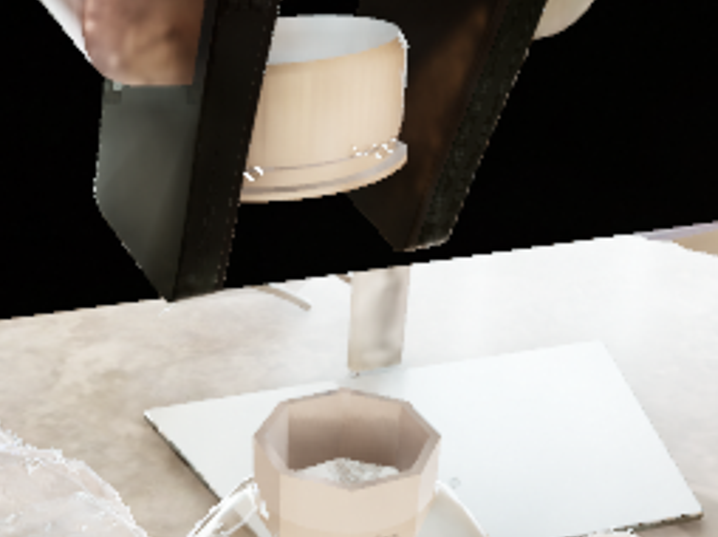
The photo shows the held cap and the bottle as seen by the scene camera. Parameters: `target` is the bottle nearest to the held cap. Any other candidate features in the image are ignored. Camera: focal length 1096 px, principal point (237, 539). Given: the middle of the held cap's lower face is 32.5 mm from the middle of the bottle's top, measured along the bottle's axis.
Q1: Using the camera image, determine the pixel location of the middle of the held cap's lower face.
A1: (281, 163)
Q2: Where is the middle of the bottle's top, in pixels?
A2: (347, 435)
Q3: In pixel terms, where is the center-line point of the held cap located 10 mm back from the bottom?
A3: (277, 76)
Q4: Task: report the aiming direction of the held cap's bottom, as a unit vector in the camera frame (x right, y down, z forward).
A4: [0.07, 0.82, 0.57]
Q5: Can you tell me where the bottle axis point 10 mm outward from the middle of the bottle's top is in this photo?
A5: (350, 369)
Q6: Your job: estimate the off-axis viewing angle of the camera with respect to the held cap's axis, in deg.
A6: 74°
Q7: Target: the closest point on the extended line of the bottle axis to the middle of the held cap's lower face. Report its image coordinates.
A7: (359, 195)
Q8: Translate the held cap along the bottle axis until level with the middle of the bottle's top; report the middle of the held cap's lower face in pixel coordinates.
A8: (280, 394)
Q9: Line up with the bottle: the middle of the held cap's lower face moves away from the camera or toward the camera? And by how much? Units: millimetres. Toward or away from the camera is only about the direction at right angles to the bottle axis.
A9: toward, 10.1 mm
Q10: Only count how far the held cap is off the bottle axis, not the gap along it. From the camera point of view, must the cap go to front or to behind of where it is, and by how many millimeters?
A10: To front, 10.1 mm
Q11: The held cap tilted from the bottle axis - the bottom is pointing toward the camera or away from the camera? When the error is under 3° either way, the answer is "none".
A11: toward
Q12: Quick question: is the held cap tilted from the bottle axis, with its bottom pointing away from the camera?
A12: no
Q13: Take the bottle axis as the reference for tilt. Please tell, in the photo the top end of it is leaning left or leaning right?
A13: left
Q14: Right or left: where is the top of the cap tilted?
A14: left
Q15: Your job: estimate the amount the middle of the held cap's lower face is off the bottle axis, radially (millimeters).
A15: 13.7 mm
